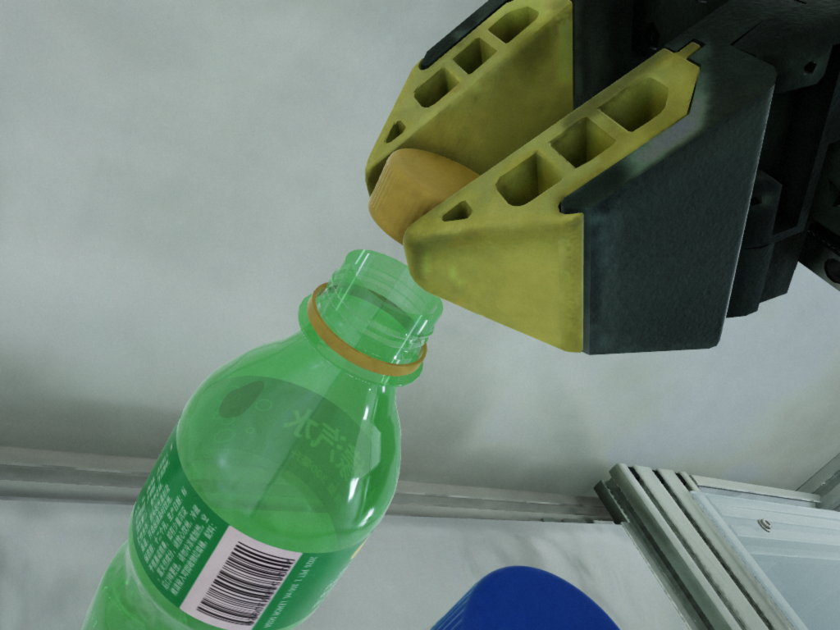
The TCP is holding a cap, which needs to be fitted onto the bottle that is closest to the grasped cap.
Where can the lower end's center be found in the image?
(429, 229)
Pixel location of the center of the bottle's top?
(395, 283)
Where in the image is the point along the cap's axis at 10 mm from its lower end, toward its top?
(447, 191)
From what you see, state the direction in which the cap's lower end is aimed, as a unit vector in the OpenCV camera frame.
[-0.41, 0.77, 0.49]
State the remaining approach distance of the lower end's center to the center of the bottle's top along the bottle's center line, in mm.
12.2 mm
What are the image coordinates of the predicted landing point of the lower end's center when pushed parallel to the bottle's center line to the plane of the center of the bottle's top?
(403, 271)
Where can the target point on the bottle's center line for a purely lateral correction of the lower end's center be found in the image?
(422, 239)
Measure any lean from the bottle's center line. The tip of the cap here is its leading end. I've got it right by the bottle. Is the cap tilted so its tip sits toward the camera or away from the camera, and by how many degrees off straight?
Tip away from the camera, 3°
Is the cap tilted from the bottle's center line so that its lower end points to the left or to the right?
right
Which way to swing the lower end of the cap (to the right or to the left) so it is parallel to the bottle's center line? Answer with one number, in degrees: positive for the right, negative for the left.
-5
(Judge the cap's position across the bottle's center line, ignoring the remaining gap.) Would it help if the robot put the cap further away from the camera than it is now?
No
